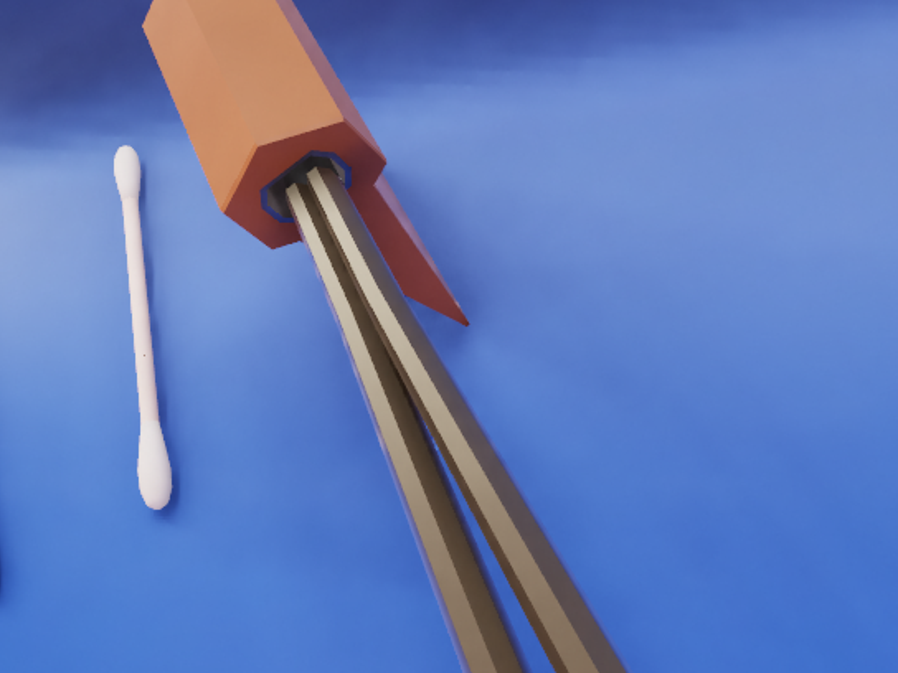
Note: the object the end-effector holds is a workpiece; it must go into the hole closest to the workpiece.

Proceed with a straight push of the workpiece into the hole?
No. Swing the workpiece's rear end 4 deg to the far side, pivoting on its leading end. Then guide it straight in.
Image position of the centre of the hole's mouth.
(306, 188)
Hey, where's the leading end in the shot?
(313, 189)
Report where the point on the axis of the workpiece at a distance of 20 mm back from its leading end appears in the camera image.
(377, 326)
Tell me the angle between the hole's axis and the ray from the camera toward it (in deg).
48
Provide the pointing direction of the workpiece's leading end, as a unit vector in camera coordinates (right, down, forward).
[-0.31, -0.62, 0.72]
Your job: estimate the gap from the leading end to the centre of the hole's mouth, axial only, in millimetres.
1.0
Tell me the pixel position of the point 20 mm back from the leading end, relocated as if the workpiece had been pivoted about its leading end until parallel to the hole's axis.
(386, 331)
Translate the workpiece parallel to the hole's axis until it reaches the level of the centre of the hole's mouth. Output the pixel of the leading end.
(310, 183)
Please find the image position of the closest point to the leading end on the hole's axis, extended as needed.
(309, 194)
